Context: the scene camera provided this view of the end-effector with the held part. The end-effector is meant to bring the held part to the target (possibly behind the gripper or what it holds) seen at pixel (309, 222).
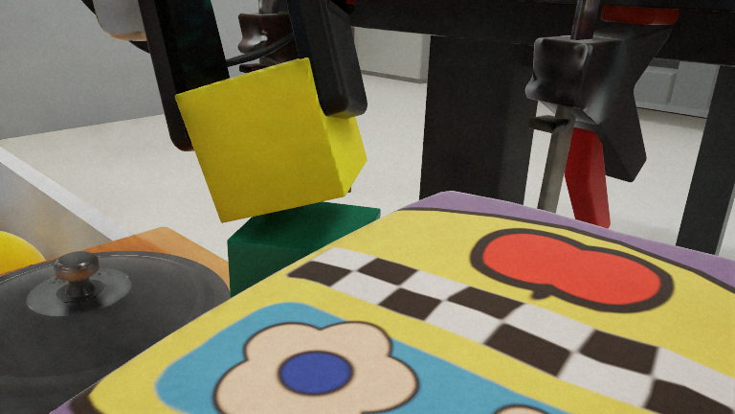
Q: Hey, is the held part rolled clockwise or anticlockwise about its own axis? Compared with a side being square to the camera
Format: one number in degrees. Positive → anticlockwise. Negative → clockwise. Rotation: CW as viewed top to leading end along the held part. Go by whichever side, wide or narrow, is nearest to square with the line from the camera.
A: -20
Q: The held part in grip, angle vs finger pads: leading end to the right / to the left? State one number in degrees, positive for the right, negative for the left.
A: 0
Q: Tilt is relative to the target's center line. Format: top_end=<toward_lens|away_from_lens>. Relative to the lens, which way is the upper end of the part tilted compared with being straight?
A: top_end=away_from_lens
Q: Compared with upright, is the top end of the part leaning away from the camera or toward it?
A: away
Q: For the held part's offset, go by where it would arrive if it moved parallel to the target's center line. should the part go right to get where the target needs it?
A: yes
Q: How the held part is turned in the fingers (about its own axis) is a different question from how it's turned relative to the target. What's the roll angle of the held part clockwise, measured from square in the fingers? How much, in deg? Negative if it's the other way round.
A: -1
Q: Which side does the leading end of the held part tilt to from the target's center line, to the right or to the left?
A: right
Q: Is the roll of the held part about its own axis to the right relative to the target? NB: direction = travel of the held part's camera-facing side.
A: yes
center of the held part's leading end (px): [299, 189]
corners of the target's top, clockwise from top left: [225, 239], [273, 195], [382, 207], [354, 256]
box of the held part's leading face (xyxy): [220, 159, 367, 223]
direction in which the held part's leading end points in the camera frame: [0.26, 0.92, 0.29]
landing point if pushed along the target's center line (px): [300, 220]
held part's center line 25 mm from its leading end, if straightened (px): [298, 82]
